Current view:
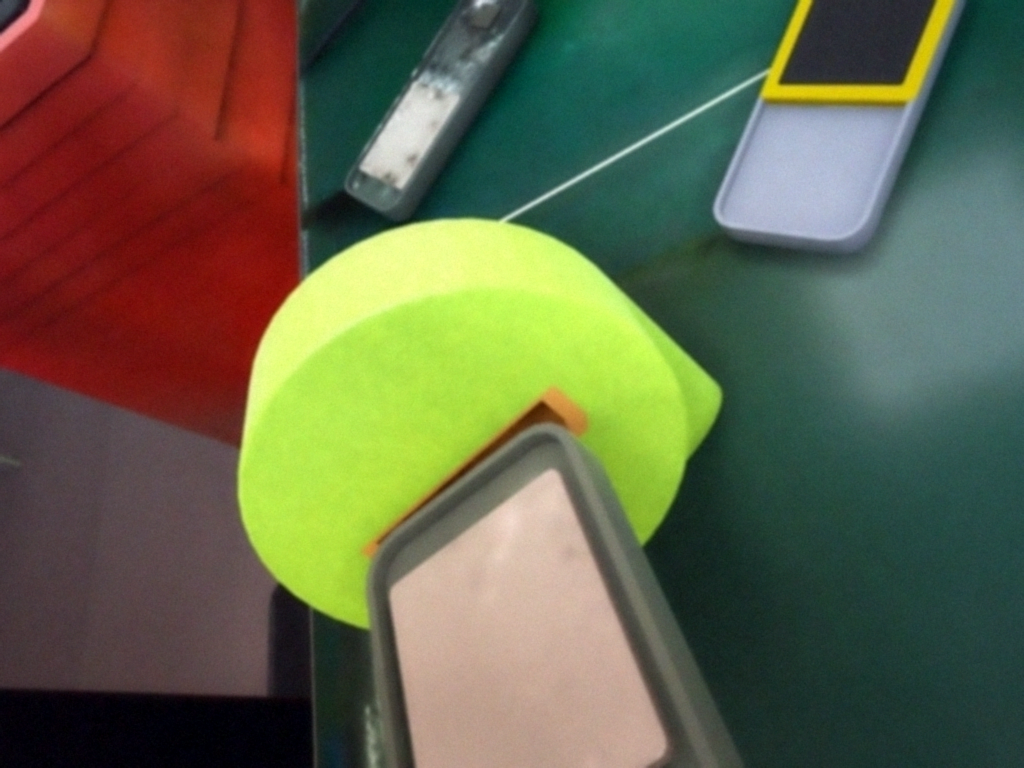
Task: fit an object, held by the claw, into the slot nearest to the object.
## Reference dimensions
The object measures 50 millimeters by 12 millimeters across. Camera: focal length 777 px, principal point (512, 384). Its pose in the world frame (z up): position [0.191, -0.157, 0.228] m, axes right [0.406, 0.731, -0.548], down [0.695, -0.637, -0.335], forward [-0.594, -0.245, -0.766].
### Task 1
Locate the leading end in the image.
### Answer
(473, 495)
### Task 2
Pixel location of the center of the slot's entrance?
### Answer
(475, 488)
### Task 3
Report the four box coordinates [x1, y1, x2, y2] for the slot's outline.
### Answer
[375, 402, 571, 561]
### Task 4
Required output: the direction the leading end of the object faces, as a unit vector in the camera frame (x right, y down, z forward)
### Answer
[-0.24, -0.63, 0.74]
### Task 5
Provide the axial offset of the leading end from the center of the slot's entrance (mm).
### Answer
19 mm
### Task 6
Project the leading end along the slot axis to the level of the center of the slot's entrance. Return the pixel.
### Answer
(459, 436)
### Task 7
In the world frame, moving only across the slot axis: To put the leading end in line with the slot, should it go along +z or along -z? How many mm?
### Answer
-z, 12 mm
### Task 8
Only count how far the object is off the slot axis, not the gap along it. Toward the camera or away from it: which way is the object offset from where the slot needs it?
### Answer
Toward
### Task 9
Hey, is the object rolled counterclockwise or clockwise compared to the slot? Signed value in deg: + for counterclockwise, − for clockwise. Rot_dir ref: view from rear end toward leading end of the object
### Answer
-2
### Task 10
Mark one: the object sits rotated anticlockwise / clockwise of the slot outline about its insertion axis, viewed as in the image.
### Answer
clockwise
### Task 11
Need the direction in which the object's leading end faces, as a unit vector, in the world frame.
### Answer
[-0.97, 0.04, -0.22]
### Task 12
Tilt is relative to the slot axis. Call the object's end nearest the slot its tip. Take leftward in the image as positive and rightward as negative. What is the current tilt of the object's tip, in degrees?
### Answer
2°
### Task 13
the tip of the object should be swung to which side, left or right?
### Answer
right
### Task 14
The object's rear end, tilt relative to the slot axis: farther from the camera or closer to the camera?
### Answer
farther
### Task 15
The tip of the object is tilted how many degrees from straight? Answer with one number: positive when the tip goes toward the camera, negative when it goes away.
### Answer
+7°
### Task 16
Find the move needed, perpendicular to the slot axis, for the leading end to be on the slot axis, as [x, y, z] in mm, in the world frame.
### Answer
[4.4, -7.6, -12.5]
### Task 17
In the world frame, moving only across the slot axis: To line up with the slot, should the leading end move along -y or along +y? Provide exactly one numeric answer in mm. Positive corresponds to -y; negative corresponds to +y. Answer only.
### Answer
8
